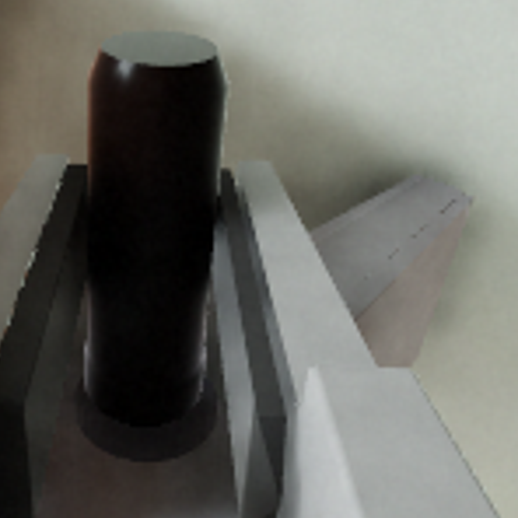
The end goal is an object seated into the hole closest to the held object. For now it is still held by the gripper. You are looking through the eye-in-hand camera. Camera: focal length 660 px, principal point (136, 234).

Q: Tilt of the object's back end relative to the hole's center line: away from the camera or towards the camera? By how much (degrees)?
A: 2° away
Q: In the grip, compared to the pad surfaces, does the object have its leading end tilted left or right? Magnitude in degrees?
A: 1° left
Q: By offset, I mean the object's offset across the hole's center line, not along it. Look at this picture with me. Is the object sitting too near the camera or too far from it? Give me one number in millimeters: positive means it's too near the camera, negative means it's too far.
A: -3 mm
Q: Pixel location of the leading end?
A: (143, 381)
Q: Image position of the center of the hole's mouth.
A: (146, 400)
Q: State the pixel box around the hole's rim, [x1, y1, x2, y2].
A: [72, 349, 219, 462]
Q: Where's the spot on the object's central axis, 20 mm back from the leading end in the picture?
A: (149, 263)
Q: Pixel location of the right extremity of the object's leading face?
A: (202, 383)
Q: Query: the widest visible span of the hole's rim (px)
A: 147
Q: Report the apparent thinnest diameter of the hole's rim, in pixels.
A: 112
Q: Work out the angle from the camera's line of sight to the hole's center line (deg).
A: 42
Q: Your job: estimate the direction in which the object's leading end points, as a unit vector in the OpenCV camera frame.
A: [-0.03, 0.84, 0.53]
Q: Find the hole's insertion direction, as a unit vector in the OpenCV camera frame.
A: [-0.02, 0.83, 0.56]
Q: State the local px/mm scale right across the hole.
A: 7.3
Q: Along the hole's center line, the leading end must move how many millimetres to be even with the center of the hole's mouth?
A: 0 mm
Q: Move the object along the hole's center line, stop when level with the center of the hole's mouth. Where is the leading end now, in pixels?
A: (143, 383)
